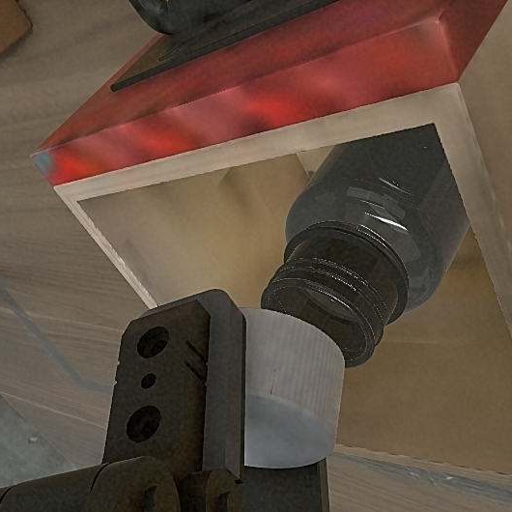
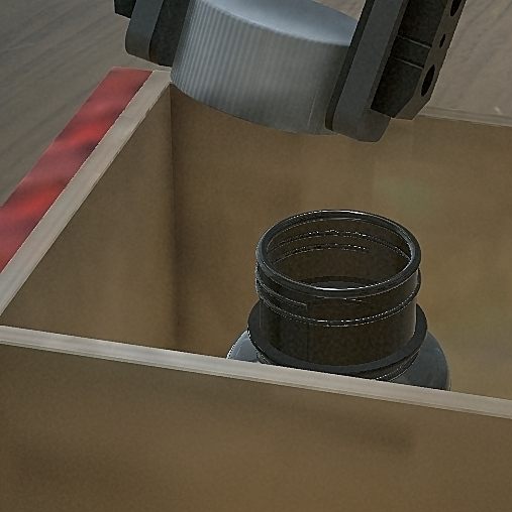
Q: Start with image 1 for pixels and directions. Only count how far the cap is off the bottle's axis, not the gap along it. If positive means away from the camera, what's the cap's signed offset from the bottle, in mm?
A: -18.7 mm
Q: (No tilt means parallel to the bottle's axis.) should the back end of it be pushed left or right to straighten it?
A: left
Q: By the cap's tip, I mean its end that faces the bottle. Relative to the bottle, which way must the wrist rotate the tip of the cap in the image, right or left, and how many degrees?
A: Right, 19 degrees
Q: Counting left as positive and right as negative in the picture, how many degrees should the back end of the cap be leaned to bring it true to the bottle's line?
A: 19°
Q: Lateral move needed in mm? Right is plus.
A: 7.3 mm
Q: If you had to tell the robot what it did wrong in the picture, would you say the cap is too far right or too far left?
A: I'd say it's too far left.
